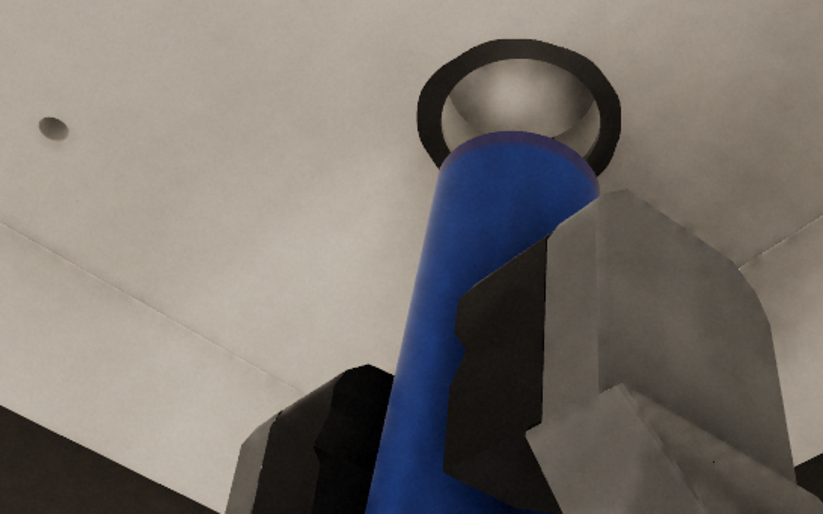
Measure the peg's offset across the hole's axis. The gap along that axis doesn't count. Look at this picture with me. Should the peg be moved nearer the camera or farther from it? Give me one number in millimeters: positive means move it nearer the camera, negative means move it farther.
-1.5 mm

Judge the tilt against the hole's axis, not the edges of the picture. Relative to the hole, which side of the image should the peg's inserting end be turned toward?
Left

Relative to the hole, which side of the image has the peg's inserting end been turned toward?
Right

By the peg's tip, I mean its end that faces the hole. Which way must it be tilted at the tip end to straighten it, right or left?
left

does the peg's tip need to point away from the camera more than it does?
yes

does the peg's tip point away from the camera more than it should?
no

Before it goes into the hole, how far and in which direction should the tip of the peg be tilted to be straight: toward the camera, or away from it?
2.7° away from the camera
